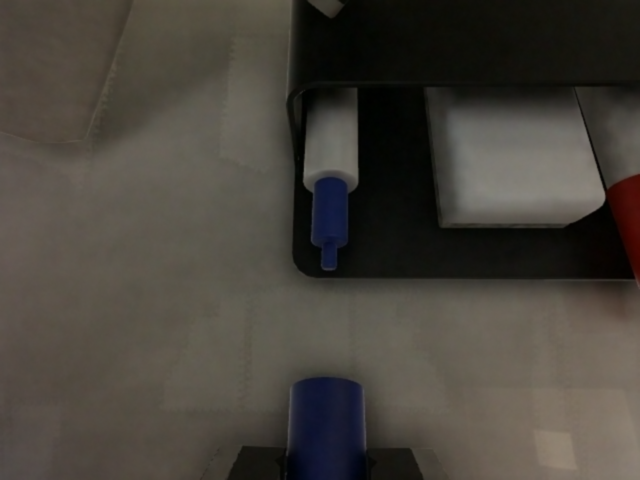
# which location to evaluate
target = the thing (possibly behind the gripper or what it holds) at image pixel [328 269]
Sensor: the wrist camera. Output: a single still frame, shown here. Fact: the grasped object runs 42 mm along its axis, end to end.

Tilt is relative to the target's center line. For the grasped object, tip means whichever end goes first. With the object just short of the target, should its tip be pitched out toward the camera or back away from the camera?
Out toward the camera

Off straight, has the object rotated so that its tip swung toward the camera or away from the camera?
Away from the camera

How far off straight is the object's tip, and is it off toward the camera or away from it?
22°, away from the camera
